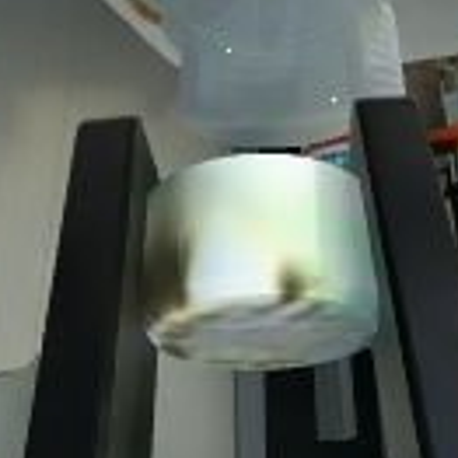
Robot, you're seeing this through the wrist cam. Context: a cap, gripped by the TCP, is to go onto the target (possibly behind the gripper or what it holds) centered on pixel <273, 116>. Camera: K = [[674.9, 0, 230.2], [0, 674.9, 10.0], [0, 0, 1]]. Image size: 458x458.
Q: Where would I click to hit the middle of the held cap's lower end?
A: (258, 212)

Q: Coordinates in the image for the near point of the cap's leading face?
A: (254, 153)

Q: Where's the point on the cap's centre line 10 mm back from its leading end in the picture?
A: (261, 297)

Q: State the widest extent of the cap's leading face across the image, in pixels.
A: 226

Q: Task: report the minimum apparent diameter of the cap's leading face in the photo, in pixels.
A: 104

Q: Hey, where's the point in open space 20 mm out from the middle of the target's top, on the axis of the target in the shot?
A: (279, 284)

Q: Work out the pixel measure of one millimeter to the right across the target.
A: 7.9

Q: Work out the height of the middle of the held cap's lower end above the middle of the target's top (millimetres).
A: 11.7

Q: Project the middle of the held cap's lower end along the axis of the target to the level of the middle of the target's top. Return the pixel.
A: (256, 121)

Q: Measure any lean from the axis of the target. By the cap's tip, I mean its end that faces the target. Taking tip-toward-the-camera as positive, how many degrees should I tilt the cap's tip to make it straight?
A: 11.8 degrees

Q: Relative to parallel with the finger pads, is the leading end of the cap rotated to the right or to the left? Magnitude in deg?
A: 0.4 deg right

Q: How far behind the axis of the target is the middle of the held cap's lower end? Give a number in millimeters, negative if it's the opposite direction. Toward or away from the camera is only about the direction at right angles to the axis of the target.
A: 1.6
